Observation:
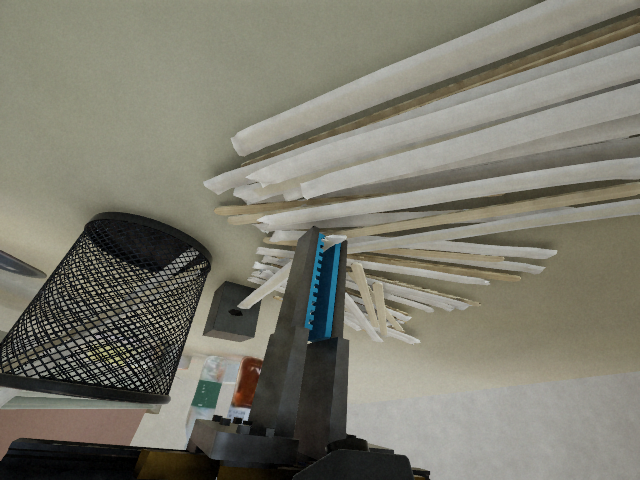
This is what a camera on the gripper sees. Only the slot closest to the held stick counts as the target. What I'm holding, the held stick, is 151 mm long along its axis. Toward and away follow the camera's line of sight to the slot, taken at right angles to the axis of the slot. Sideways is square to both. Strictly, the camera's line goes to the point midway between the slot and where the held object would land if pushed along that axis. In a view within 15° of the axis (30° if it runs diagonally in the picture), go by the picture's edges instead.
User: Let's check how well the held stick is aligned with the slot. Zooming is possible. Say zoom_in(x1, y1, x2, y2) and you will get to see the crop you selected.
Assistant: zoom_in(190, 250, 290, 350)
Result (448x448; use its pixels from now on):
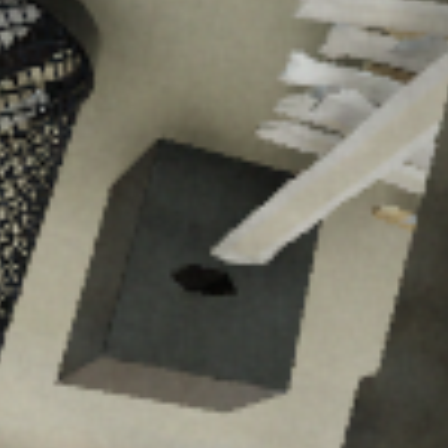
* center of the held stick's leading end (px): (235, 257)
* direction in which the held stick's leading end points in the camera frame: [-0.51, 0.41, 0.75]
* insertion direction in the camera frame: [-0.53, 0.38, 0.76]
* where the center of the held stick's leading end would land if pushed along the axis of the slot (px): (233, 258)
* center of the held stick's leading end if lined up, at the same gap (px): (206, 280)

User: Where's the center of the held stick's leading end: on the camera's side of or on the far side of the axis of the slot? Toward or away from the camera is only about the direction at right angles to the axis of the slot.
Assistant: far side

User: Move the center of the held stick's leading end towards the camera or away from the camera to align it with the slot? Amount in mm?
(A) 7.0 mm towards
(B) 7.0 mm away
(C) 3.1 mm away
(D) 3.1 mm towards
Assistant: A

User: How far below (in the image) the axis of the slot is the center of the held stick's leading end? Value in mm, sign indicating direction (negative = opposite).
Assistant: -0.9

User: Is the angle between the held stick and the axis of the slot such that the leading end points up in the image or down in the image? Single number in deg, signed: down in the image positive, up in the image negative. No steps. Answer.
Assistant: +2

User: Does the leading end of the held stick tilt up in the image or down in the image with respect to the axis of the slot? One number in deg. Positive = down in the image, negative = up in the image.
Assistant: +2
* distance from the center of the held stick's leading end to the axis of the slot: 7.1 mm
